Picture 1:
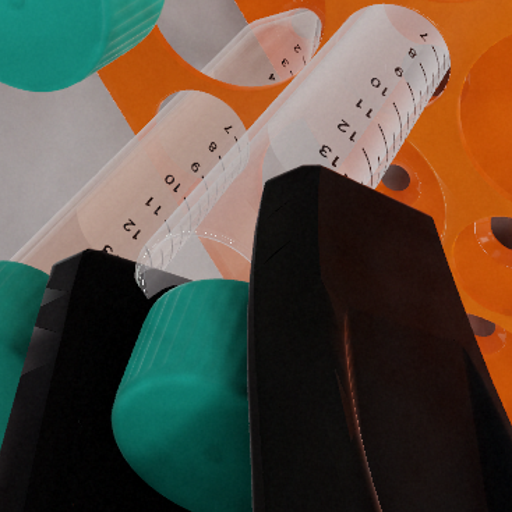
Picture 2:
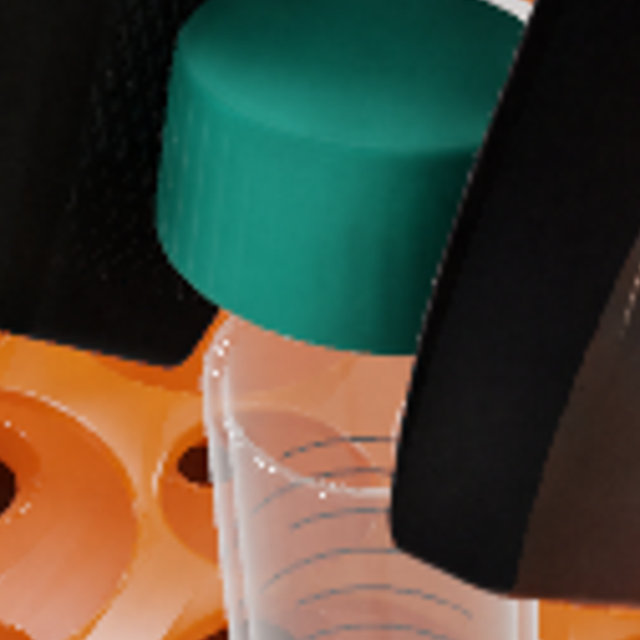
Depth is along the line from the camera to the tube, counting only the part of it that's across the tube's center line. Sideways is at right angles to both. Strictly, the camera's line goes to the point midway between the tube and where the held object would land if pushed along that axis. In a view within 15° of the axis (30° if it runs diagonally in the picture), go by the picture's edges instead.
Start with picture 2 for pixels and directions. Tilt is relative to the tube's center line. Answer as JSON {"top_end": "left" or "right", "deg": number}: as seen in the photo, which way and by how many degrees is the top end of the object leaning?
{"top_end": "right", "deg": 6}
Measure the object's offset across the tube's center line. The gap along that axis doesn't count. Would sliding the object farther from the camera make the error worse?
Yes
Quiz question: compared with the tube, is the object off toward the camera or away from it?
Away from it
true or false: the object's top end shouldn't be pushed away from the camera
true
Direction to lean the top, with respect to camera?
Toward the camera.
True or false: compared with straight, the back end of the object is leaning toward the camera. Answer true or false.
false
